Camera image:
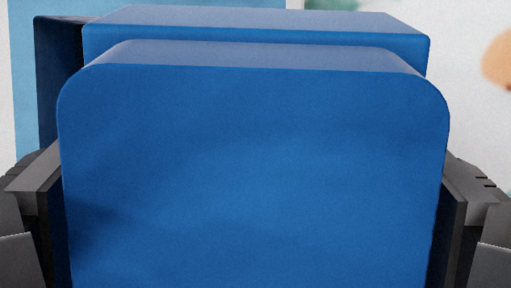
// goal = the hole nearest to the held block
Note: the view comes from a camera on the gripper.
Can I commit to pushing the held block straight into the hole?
No. Tilt the held block's tail end 11.3° up in the image, pivoting on its leading end. Shift the held block 30 mm left and 2 mm down in the image. Then push it straight in.
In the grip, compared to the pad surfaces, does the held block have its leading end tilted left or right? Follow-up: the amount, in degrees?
Right, 0.8°
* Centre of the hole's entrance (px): [149, 129]
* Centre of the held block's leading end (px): [253, 131]
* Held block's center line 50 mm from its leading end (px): [250, 221]
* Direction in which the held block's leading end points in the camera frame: [0.01, -0.34, 0.94]
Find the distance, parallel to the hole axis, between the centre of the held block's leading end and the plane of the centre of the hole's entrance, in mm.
Can't tell exactly from nearly end-on: about 1 to 18 mm. A look from the side would help.
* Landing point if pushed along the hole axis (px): [254, 124]
